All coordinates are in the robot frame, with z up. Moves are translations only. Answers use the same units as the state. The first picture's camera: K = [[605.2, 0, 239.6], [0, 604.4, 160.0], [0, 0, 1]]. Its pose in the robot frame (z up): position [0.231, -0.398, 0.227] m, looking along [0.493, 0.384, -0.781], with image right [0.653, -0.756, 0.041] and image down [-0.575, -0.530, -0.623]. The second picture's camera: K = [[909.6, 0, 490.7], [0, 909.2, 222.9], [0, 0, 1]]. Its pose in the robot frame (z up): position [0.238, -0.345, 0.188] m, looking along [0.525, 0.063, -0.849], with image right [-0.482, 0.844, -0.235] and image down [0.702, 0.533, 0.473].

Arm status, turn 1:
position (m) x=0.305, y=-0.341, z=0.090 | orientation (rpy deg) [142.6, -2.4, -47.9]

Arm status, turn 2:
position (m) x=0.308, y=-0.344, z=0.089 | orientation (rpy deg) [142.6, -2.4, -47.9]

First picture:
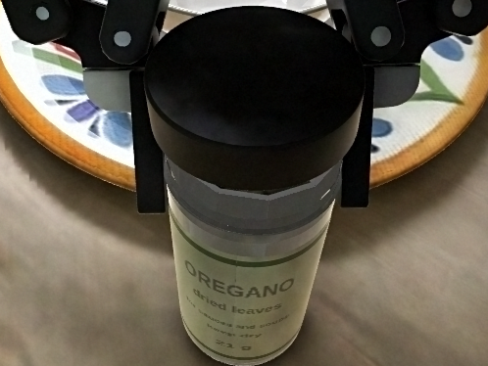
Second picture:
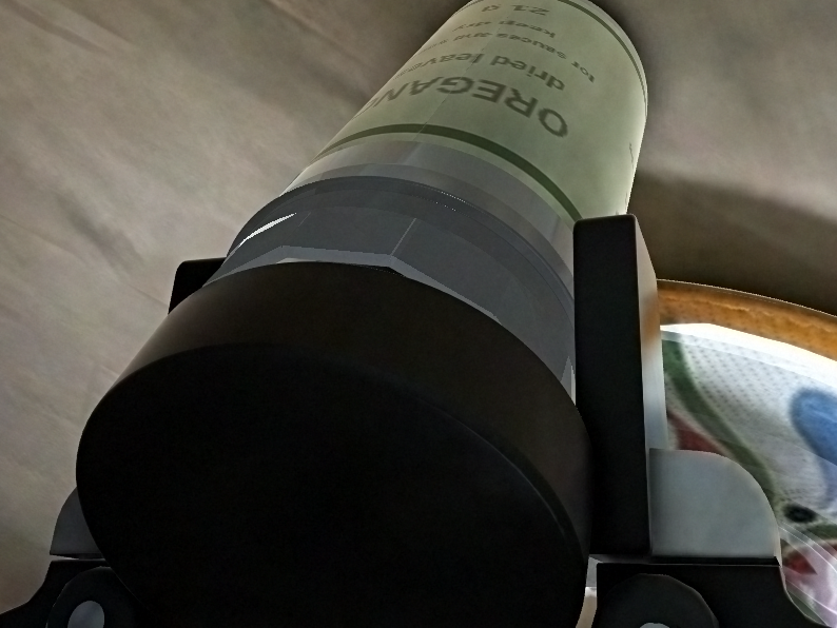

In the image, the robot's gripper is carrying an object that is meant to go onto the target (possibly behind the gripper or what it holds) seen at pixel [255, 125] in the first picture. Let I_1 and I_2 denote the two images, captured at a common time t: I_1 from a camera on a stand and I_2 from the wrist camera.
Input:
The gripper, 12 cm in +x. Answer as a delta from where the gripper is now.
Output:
x=0.120, y=0.000, z=0.000
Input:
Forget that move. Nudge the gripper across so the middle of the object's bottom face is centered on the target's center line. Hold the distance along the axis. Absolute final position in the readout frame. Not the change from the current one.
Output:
x=0.307, y=-0.346, z=0.089
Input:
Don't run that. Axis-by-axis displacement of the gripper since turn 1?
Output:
x=0.003, y=-0.003, z=-0.001
